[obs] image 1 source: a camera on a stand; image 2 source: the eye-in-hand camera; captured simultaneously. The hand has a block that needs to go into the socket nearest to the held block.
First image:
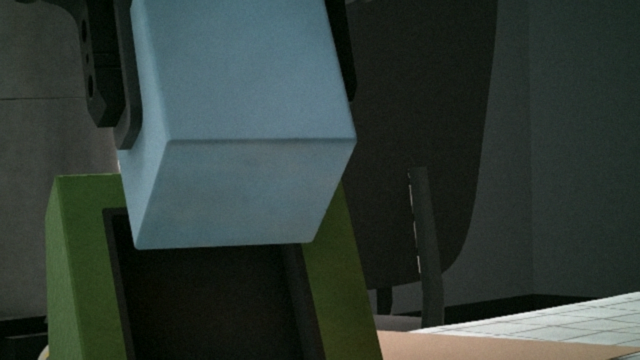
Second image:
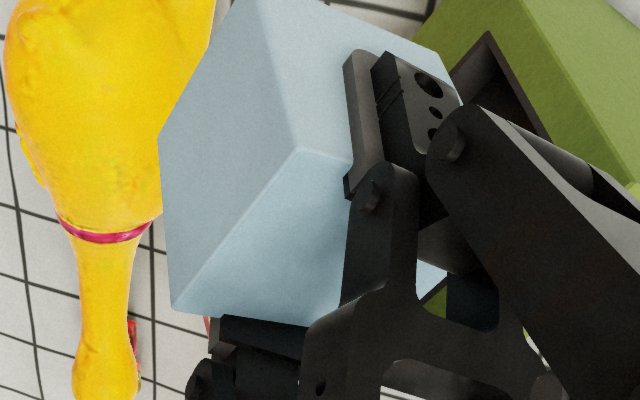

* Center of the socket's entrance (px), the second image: (455, 166)
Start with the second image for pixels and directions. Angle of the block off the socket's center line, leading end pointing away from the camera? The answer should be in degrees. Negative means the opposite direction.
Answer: 1
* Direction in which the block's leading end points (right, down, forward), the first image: [-0.24, 0.54, 0.80]
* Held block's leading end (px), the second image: (406, 196)
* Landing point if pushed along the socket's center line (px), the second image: (491, 222)
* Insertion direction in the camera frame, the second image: [0.82, 0.23, 0.52]
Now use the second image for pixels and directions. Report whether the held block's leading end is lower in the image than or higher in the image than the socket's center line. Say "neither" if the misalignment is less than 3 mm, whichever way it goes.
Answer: Lower
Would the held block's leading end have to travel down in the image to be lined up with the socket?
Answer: No
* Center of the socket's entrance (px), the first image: (214, 290)
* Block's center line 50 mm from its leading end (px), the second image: (212, 142)
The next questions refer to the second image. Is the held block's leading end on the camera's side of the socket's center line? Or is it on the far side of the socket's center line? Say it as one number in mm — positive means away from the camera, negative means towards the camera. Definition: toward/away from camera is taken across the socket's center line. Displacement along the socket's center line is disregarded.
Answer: -20.0
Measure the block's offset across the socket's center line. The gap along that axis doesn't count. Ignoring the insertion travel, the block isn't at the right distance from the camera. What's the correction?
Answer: Move it farther from the camera.
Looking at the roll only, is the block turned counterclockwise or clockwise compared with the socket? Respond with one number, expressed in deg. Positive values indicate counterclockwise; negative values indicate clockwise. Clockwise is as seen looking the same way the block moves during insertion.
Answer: 0
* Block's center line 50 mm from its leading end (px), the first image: (247, 60)
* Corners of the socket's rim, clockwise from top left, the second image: (486, 38), (560, 175), (424, 297), (377, 160)
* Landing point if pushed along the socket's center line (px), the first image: (189, 221)
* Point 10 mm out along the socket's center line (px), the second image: (428, 156)
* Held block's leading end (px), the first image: (208, 169)
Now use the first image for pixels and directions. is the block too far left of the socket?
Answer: yes
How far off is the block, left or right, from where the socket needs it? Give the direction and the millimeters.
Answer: 13.3 mm left
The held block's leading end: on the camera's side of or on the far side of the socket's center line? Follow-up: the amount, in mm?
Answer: Far side, 18.5 mm
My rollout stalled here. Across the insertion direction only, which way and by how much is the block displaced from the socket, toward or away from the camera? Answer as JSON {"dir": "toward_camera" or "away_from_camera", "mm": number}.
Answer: {"dir": "away_from_camera", "mm": 18.5}
